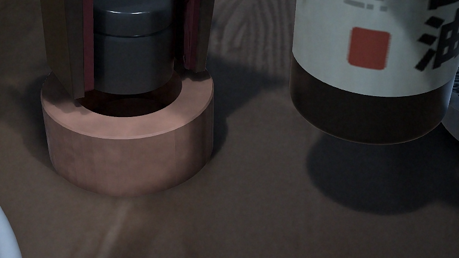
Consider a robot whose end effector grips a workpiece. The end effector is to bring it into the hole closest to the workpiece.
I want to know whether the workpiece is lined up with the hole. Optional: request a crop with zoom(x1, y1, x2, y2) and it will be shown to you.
zoom(20, 0, 210, 190)
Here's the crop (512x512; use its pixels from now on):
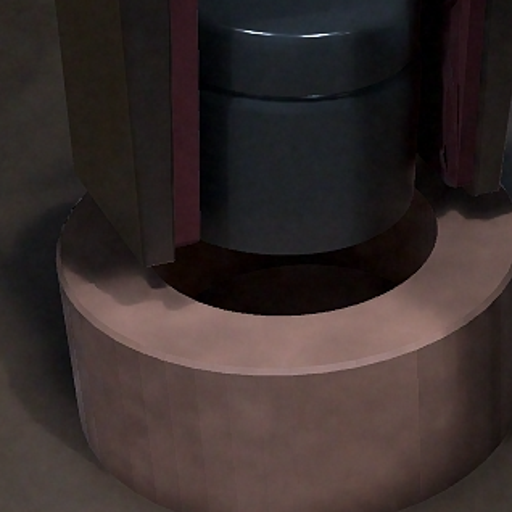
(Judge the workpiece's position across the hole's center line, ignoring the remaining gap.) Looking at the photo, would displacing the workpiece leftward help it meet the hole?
No
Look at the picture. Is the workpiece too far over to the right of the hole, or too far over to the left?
left
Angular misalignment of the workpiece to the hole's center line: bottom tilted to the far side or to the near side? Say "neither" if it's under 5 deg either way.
neither
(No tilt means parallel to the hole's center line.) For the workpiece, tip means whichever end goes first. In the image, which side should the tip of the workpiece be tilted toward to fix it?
Right
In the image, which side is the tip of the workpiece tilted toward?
Left
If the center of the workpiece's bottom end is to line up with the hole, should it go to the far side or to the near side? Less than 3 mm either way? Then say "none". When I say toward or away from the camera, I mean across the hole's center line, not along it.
near side
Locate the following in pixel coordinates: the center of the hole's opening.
[291, 231]
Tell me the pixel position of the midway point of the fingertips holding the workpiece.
[288, 173]
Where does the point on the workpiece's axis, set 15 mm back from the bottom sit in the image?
[282, 66]
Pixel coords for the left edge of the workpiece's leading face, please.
[143, 180]
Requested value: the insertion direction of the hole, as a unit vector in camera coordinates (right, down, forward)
[-0.02, 0.80, 0.60]
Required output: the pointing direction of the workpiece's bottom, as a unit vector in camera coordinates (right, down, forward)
[-0.10, 0.81, 0.57]
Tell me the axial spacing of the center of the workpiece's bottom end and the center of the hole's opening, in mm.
4.2
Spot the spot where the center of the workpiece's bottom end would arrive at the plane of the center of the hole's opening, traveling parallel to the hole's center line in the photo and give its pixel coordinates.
[282, 212]
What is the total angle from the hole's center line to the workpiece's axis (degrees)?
5
